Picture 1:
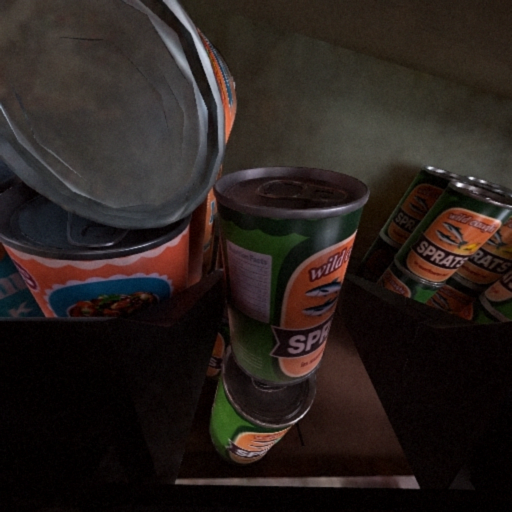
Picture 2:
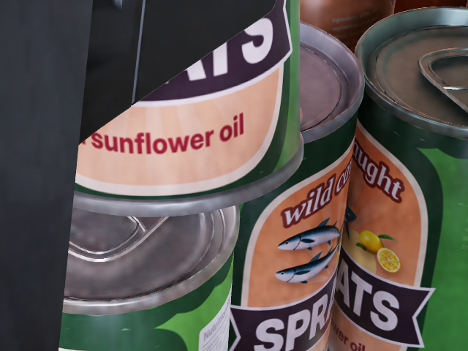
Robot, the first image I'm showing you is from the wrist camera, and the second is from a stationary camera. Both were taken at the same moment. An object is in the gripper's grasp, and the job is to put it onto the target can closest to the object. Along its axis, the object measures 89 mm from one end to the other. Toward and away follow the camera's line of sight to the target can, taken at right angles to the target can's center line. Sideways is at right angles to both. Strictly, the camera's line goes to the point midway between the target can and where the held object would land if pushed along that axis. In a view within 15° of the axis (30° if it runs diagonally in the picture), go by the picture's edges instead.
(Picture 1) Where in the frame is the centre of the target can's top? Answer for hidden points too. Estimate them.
x=270, y=367

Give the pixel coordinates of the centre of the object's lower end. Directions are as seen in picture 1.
x=276, y=338

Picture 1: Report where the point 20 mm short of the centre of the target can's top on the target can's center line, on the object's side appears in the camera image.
x=279, y=348

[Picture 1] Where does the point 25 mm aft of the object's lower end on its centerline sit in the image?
x=278, y=308

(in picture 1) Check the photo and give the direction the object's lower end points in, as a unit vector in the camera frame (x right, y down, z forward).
[0.00, 0.83, 0.55]

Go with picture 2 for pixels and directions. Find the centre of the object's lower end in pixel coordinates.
x=162, y=155

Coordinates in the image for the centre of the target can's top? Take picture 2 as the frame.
x=100, y=208

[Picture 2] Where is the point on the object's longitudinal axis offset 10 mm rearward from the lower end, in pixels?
x=160, y=106

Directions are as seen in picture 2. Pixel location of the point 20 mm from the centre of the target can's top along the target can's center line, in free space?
x=98, y=122

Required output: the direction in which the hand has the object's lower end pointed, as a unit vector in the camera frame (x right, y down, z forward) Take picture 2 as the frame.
[0.02, 0.91, 0.42]

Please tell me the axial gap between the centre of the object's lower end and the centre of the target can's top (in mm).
8.8

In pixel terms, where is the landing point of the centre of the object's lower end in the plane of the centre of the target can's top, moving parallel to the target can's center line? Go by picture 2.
x=162, y=191

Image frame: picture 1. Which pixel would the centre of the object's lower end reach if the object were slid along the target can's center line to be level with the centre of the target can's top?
x=272, y=346

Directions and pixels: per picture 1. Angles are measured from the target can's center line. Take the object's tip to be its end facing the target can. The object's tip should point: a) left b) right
a

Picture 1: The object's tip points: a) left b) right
b

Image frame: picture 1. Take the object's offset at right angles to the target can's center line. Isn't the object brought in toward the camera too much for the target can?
No

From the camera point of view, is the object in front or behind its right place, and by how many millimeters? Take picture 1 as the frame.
Behind, 12.4 mm
